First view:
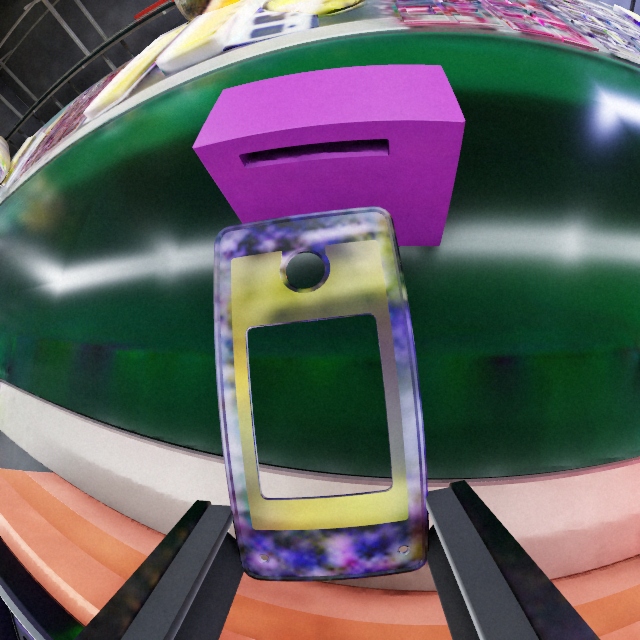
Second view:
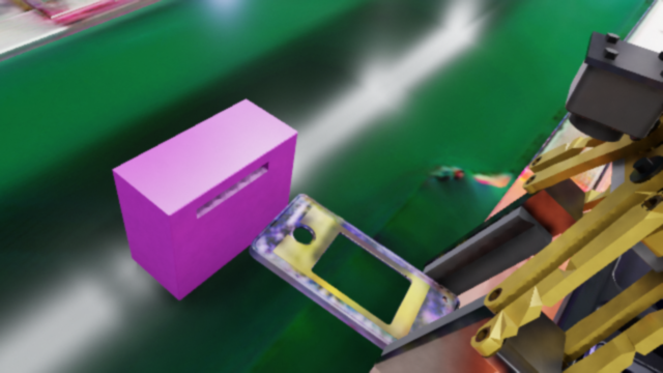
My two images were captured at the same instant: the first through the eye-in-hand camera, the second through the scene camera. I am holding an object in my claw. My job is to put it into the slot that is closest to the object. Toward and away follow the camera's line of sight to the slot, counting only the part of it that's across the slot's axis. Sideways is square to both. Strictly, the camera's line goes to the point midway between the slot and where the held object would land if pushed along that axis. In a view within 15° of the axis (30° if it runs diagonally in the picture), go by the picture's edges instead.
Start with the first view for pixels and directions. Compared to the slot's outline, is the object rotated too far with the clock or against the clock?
with
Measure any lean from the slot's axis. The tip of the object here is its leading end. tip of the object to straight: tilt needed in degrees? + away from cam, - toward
+6°
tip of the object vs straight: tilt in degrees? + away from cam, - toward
-6°
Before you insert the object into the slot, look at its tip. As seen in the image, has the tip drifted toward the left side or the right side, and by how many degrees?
The left side, 11 degrees
